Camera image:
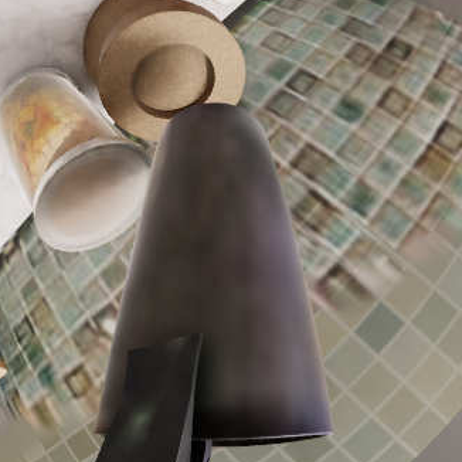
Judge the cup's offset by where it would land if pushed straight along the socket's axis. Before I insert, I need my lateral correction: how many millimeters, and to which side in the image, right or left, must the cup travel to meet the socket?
13 mm, left
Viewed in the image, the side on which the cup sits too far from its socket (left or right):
Right
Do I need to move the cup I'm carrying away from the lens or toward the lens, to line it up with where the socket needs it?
I need to move it away from the lens.
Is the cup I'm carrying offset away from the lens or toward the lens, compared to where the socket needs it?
It's offset toward the lens.
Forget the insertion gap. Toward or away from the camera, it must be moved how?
Away from the camera
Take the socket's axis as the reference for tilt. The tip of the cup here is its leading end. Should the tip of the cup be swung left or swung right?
It should be swung left.
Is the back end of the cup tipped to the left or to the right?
left
